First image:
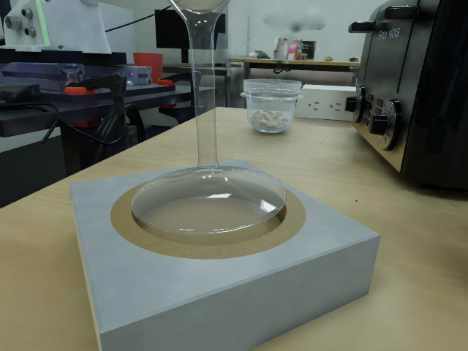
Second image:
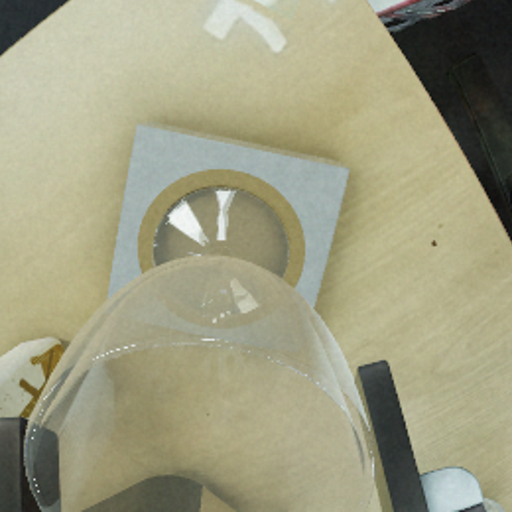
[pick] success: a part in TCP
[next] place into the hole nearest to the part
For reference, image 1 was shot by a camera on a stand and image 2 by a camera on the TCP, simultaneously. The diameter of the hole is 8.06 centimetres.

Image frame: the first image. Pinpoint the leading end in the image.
[209, 195]
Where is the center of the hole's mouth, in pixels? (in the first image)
[210, 203]
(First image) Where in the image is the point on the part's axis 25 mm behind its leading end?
[207, 149]
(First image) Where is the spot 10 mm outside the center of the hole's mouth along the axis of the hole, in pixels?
[210, 186]
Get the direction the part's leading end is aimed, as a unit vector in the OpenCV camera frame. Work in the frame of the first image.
[0.02, 0.93, 0.36]
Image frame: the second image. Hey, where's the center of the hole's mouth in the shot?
[220, 252]
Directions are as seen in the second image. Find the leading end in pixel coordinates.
[220, 254]
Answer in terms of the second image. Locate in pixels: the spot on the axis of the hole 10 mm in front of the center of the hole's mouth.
[219, 257]
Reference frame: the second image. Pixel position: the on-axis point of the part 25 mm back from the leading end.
[219, 266]
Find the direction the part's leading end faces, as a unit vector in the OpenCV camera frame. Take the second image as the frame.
[0.01, -0.03, 1.00]
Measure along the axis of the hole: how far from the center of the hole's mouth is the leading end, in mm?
5 mm
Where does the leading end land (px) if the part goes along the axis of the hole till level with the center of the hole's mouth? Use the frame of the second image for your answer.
[220, 252]
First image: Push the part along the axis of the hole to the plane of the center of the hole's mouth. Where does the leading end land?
[209, 203]
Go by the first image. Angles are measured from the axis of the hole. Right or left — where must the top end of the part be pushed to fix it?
It must be pushed to the right.
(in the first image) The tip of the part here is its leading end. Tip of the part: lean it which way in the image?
Left
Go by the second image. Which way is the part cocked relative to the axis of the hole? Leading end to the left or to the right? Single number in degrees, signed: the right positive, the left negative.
-0.9
